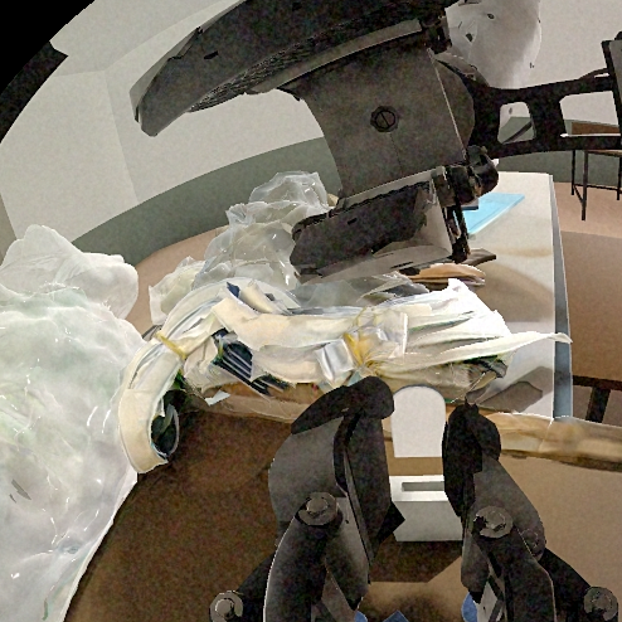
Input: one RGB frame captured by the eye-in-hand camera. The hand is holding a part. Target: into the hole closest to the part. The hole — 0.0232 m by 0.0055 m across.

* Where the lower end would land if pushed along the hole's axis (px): (428, 496)
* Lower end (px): (420, 455)
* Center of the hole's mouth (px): (426, 486)
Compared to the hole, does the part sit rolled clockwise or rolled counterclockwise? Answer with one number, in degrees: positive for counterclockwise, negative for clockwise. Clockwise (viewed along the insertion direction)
4
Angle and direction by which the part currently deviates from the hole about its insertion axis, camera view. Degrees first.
4° counterclockwise
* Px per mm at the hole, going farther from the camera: 1.8
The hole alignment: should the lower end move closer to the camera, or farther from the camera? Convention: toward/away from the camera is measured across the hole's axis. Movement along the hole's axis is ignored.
Farther
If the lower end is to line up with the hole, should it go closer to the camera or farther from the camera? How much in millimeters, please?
Farther, 5.8 mm
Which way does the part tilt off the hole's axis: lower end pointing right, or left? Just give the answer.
Left
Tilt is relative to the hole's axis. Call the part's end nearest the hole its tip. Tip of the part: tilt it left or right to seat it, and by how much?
Right by 4°
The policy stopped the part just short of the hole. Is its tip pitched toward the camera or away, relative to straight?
Its tip is pitched away from the camera.
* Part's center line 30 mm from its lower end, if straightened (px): (409, 395)
